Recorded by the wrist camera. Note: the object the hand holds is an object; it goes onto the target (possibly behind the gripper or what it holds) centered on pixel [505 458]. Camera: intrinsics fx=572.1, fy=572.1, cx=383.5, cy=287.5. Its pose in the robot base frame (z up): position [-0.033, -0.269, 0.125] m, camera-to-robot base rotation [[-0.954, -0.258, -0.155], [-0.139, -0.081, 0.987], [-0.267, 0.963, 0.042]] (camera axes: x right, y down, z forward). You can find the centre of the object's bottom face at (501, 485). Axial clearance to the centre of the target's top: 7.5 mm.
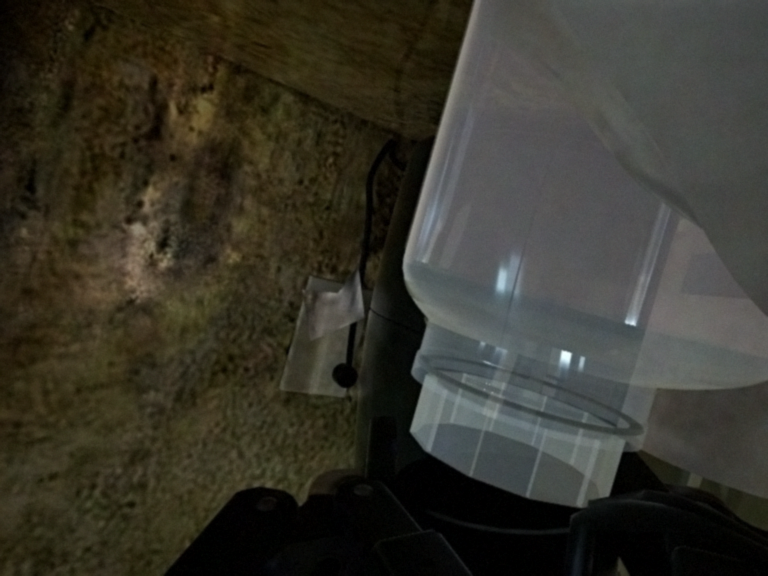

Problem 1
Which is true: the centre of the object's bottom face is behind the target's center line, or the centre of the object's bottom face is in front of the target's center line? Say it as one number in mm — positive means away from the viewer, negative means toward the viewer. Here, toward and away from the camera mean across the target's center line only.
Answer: 2.7

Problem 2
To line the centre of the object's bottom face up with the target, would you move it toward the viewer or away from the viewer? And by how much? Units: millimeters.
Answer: 2.7 mm toward

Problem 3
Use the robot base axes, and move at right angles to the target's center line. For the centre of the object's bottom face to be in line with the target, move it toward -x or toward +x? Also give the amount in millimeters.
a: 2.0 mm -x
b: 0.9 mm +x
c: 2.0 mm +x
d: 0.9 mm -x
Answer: c

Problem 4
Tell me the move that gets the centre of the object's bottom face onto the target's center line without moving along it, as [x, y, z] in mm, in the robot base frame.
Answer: [2.0, -2.0, 0.0]

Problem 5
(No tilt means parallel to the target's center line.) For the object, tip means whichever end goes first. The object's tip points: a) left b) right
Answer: a

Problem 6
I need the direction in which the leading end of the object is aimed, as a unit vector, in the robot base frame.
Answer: [0.24, 0.05, -0.97]

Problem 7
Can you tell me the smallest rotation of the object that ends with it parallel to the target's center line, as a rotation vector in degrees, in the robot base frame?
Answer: [-3, 14, 0]
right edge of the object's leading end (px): (619, 500)
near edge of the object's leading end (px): (490, 531)
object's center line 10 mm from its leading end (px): (500, 524)
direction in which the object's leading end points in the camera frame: [0.02, -1.00, -0.02]
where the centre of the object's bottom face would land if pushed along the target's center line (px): (510, 457)
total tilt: 14°
